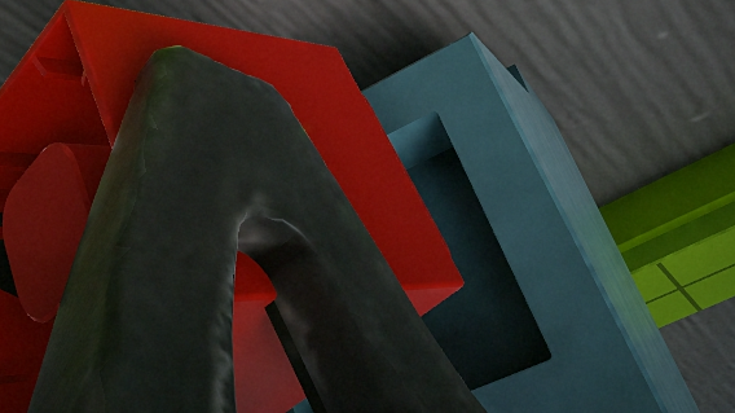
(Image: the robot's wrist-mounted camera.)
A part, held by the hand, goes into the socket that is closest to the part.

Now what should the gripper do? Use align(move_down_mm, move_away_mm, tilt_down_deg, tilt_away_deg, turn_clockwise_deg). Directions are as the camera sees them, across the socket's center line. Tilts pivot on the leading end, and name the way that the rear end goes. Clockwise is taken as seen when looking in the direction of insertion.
align(4.4, -1.0, -12, -16, 6)

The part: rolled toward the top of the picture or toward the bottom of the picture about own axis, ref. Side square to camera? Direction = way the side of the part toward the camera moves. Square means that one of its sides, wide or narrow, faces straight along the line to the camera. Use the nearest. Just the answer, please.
Up
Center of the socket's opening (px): [373, 278]
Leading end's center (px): [336, 230]
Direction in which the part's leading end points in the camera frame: [0.76, 0.13, 0.64]
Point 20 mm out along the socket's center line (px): [310, 261]
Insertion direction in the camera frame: [0.51, 0.30, 0.81]
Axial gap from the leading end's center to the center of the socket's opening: 13.4 mm
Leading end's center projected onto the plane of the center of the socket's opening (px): [375, 244]
